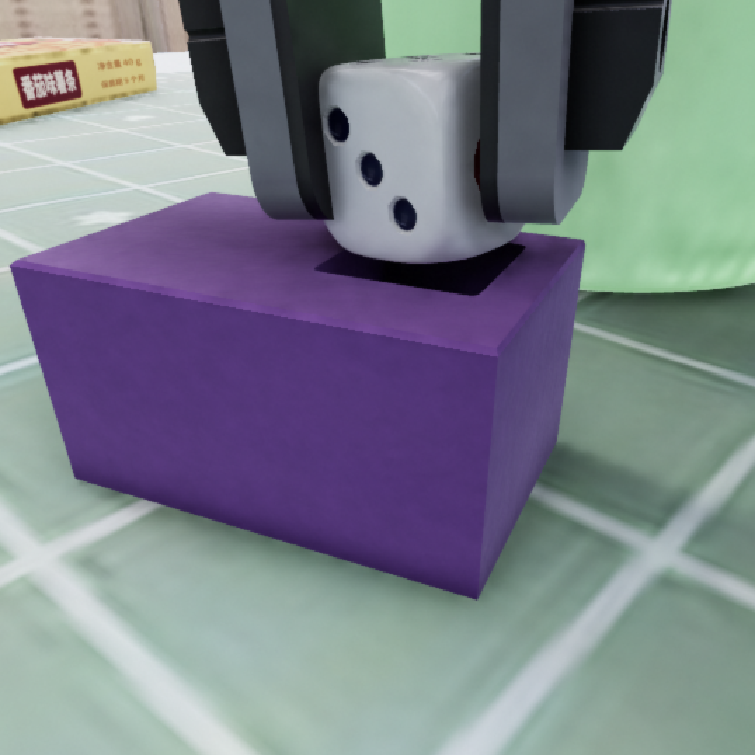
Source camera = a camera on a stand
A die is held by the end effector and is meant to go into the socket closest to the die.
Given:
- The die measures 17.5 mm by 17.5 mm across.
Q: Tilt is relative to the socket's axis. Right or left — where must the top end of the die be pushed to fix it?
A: It must be pushed to the right.
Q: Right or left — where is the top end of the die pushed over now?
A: It is pushed over to the left.
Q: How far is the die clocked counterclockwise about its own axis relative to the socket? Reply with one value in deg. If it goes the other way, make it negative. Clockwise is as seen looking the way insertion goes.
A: -16
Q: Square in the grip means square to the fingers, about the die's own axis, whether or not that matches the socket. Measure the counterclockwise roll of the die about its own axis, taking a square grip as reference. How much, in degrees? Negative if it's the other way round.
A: -20
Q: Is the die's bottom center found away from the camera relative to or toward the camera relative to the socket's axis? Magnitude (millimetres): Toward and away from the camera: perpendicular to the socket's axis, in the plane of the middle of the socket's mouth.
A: 1.4 mm away
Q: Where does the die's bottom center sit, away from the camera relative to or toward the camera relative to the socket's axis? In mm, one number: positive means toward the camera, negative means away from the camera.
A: -1.4
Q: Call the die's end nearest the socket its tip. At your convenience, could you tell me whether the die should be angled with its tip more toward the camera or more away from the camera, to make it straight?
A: Away
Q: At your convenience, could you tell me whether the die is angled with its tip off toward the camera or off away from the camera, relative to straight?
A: Toward
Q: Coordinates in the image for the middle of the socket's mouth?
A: [425, 257]
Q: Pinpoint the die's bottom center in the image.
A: [430, 241]
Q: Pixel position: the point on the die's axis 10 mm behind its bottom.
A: [425, 142]
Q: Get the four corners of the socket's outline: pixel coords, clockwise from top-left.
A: [309, 270], [384, 226], [528, 245], [477, 297]
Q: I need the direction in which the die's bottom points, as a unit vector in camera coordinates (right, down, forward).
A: [0.06, 0.85, 0.53]
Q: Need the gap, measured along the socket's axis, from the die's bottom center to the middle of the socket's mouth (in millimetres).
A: 1.2
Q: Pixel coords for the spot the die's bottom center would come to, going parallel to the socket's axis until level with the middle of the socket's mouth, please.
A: [430, 253]
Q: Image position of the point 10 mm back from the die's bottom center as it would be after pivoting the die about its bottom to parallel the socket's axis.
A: [433, 142]
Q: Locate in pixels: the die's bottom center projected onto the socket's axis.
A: [425, 245]
